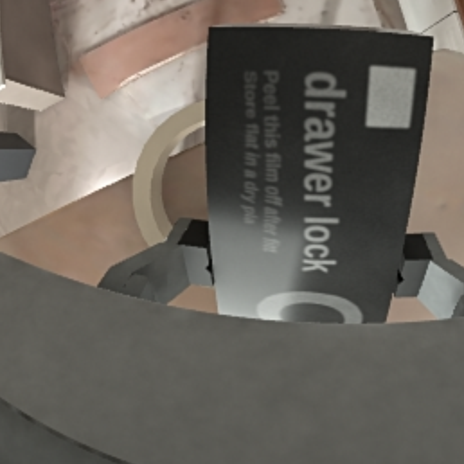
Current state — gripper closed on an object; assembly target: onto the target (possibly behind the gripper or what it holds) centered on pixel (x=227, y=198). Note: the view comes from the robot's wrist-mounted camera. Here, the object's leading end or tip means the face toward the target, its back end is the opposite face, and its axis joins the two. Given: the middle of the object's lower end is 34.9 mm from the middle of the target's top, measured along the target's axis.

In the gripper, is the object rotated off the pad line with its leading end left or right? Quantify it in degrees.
0°
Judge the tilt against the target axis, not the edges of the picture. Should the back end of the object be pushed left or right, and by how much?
Right, 11°
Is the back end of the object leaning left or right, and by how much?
Left, 11°
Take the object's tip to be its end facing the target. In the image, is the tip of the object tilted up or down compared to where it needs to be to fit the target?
up
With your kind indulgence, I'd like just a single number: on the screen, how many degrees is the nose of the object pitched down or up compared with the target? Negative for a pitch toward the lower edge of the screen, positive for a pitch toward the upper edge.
+24°
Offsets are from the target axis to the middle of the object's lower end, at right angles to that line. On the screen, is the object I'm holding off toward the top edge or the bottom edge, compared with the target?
bottom
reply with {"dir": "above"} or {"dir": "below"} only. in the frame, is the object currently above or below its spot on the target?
{"dir": "below"}
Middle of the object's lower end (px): (300, 234)
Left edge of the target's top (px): (131, 196)
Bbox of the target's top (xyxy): [132, 97, 325, 290]
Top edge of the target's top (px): (228, 97)
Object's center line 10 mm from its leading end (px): (299, 252)
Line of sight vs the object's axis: 39°
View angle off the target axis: 9°
